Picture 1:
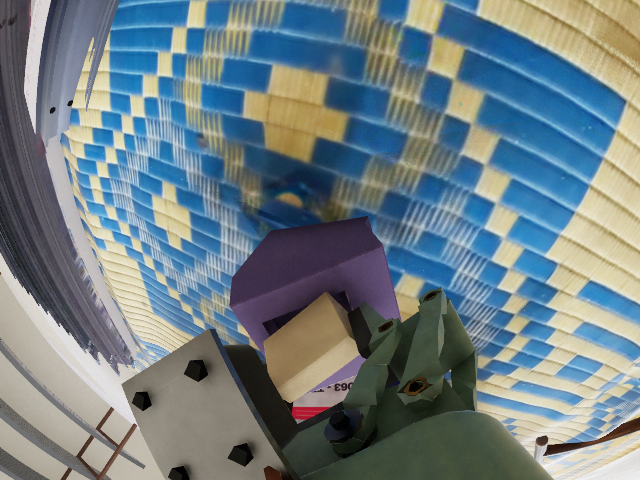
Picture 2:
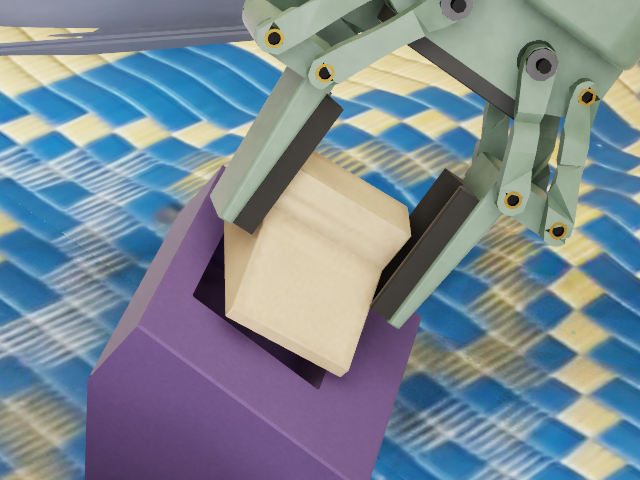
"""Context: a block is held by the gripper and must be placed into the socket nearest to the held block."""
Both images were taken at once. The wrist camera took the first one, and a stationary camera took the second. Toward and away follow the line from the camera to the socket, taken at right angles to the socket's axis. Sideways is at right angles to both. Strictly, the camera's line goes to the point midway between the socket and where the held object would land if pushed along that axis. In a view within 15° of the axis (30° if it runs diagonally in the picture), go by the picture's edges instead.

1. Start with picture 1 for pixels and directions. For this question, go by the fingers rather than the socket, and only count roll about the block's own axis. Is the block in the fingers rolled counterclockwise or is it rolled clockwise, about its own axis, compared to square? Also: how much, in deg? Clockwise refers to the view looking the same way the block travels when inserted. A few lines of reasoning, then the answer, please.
Across its leading end, its midline runs from (290, 361) to (350, 314)
Square in the fingers, that would run from (287, 359) to (353, 317)
So it's rolled about 7° counterclockwise
So: 7° counterclockwise
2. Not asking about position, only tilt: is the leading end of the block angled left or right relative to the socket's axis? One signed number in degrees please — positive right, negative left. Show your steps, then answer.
Leading end at (319, 339)
30 mm back along its center line: (333, 374)
If it were straight, that would be at (330, 377)
The difference has a component of 3.3 px right
At about 1.91 px/mm, that's 3.3 / 1.91 = 1.7 mm
Its tail end leans asin(1.7 / 30) = 3° that way, so its leading end points left
So: -3
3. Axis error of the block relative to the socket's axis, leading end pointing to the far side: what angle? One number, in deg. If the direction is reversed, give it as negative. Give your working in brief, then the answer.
If it were straight, the block would be seen about 45° from end-on
It's seen about 42° from end-on
Its tail end leans 45 - 42 = 3° to the near side, so its leading end points to the far side
So: 3
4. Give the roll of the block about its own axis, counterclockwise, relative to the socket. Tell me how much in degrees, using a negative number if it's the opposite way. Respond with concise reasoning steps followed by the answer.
Across its leading end, its midline runs from (290, 361) to (350, 314)
Matched to the socket, that would run from (283, 354) to (356, 322)
So it's rolled about 19° counterclockwise
So: 19
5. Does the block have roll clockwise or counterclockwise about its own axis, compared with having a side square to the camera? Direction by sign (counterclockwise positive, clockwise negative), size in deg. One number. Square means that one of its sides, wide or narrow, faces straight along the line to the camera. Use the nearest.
23
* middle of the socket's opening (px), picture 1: (318, 336)
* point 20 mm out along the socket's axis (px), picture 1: (325, 360)
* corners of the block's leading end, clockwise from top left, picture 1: (262, 342), (326, 290), (371, 334), (314, 377)
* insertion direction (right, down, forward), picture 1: [-0.20, -0.42, 0.89]
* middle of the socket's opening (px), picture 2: (275, 298)
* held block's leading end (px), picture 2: (281, 294)
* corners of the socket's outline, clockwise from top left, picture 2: (235, 210), (352, 300), (318, 390), (192, 295)
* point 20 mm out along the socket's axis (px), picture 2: (311, 262)
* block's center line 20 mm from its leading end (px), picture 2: (320, 259)
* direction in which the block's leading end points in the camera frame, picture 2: [-0.64, 0.58, 0.50]
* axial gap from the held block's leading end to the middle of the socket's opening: 2.8 mm
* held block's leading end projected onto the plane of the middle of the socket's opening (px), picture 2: (276, 298)
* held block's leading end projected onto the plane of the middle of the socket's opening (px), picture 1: (318, 336)
